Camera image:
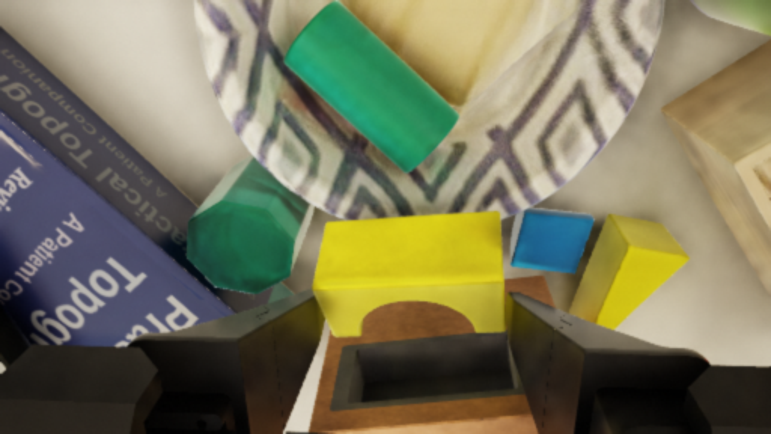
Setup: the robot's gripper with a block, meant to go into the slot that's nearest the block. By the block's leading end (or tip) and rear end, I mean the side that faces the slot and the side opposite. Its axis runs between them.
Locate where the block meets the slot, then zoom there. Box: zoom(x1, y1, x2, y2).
zoom(260, 134, 560, 434)
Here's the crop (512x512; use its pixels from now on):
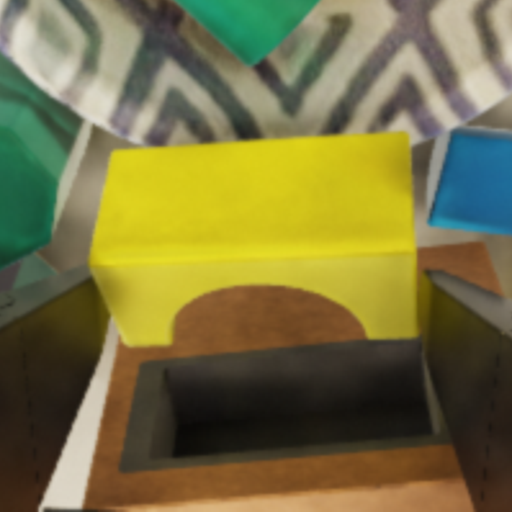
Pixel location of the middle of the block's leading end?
(271, 284)
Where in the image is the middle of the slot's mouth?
(291, 398)
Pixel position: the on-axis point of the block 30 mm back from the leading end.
(250, 195)
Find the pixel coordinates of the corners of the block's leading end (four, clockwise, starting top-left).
(142, 234), (413, 222), (421, 341), (124, 348)
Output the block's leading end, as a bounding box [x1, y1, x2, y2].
[124, 222, 421, 348]
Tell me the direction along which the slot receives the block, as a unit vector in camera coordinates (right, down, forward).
[0.16, 0.89, 0.43]
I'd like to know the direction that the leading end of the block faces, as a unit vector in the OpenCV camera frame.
[0.18, 0.67, 0.72]
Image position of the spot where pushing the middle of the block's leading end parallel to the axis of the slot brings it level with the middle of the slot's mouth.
(290, 396)
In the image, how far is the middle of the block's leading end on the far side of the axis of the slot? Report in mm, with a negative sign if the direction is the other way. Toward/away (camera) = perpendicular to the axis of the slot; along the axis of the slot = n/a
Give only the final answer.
0.7
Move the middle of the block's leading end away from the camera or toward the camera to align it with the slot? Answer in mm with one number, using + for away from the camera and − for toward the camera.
-0.7
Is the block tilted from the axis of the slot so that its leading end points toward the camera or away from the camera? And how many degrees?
Away, 21°
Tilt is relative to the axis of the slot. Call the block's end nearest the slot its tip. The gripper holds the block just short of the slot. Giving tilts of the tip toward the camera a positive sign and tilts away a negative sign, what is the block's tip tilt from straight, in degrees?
-21°
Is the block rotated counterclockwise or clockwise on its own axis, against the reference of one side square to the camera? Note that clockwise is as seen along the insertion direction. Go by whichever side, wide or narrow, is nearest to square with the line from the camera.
Clockwise
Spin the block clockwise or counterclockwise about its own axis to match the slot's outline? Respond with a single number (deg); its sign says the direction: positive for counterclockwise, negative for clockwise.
5
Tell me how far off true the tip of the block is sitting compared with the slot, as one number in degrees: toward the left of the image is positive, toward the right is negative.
-2°
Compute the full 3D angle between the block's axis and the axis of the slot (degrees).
21°
